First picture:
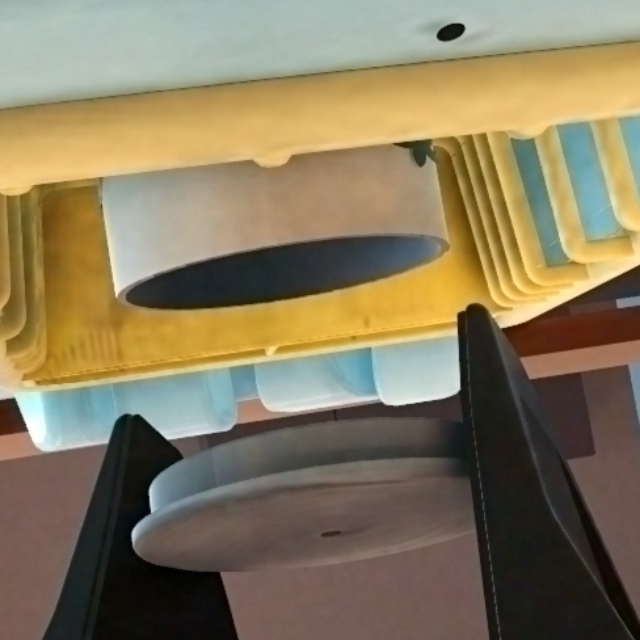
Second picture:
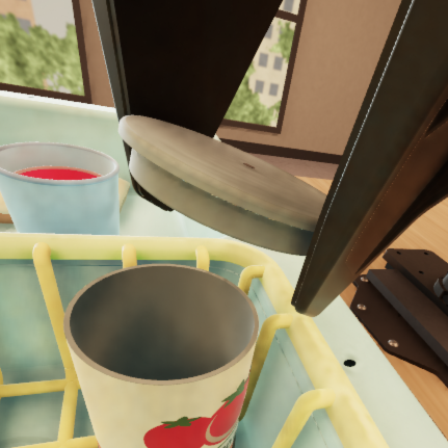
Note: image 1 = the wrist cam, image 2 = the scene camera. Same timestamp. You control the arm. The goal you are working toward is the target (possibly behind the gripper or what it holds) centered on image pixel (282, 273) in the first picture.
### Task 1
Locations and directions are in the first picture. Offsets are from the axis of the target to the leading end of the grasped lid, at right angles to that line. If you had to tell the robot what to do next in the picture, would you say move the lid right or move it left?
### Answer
I'd say move it left.
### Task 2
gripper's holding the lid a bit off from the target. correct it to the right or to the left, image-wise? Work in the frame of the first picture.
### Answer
to the left
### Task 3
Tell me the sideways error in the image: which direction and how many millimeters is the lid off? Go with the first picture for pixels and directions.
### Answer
Right, 0.9 mm
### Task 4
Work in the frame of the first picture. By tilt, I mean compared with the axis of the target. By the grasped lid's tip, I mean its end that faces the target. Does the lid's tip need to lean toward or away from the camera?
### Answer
It needs to lean toward the camera.
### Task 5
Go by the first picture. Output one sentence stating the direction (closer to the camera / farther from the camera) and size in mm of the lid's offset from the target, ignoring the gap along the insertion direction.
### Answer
The lid is 13.6 mm closer to the camera.
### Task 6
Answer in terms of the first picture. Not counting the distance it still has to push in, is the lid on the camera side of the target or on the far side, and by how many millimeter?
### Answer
On the camera side, 13.6 mm.
